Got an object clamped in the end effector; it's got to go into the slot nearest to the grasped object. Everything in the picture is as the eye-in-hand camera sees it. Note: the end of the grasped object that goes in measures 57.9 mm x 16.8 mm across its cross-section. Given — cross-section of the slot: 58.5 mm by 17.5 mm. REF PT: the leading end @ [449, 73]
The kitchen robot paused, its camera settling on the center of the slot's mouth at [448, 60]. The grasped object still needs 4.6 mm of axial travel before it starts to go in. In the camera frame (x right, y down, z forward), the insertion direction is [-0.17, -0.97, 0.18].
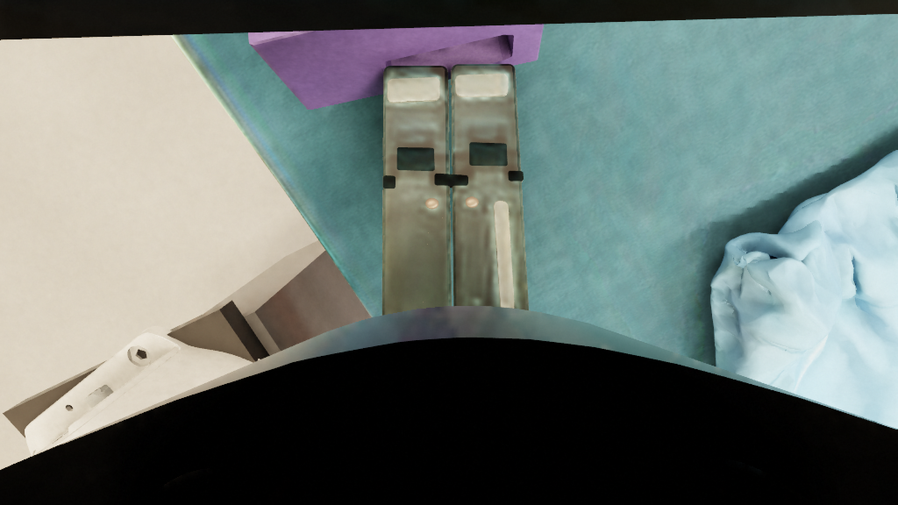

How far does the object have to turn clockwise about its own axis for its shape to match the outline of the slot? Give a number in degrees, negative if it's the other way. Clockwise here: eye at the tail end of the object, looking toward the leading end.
-5

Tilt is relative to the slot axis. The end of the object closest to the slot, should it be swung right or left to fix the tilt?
It should be swung left.

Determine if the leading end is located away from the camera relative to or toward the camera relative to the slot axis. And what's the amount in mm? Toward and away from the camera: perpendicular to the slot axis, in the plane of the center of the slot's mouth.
Away, 2 mm

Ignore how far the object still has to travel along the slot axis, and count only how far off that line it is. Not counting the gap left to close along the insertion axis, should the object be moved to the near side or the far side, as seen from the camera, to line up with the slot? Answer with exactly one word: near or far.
near
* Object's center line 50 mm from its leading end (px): [450, 178]
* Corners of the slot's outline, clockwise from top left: [379, 62], [514, 32], [512, 58], [389, 85]
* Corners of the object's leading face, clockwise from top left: [384, 63], [514, 61], [509, 81], [389, 83]
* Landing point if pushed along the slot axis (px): [447, 64]
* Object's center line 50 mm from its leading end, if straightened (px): [468, 176]
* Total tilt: 9°
